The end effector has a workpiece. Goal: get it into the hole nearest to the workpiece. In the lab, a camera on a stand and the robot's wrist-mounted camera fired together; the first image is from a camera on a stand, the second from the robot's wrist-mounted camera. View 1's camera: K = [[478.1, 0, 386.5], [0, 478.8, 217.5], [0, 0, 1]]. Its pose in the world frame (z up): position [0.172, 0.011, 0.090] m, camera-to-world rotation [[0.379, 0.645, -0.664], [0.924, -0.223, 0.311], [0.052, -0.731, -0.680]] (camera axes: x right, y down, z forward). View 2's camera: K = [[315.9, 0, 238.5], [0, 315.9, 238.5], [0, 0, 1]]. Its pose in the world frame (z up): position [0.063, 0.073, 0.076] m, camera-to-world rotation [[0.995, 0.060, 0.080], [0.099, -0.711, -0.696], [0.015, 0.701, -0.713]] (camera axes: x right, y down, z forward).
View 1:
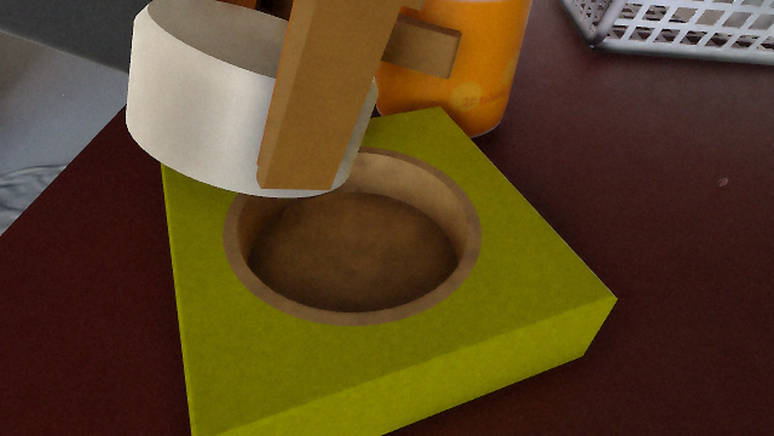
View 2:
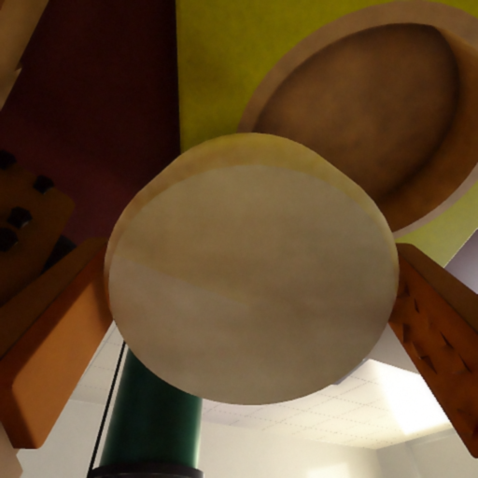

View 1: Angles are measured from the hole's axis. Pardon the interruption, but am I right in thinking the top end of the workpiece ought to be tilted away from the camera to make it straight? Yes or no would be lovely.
No
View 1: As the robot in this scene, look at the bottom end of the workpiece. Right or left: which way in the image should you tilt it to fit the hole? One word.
right
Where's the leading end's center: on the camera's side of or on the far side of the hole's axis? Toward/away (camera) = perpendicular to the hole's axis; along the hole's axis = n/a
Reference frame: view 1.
Far side
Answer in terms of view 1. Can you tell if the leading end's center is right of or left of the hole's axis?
Left
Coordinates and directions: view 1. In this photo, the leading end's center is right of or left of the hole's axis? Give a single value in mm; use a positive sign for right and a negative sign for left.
-23
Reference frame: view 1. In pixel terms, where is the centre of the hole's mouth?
(354, 218)
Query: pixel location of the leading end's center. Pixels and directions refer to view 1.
(248, 136)
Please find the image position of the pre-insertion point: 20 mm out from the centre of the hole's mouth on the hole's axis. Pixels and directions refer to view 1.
(355, 146)
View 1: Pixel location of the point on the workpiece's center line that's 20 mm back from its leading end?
(267, 55)
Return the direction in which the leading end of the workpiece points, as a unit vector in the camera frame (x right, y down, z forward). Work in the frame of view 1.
[-0.35, 0.80, 0.49]
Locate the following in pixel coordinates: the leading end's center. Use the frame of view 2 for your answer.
(248, 247)
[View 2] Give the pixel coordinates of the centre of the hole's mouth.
(362, 162)
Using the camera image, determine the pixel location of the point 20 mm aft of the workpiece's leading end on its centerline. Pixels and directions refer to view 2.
(250, 295)
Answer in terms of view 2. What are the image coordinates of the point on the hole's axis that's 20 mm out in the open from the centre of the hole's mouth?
(395, 220)
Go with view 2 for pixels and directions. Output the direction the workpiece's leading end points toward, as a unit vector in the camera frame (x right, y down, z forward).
[0.01, -0.40, 0.91]
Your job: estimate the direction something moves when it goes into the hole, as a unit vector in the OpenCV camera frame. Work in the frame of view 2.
[-0.01, -0.70, 0.71]
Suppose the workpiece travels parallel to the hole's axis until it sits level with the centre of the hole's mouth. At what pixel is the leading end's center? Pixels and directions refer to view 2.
(247, 216)
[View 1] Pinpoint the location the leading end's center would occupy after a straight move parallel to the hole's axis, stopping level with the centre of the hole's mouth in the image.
(254, 173)
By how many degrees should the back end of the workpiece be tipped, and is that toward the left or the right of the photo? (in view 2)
5°, toward the left.
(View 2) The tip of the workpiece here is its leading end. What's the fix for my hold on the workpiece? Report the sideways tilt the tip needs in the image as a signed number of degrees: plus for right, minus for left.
5°
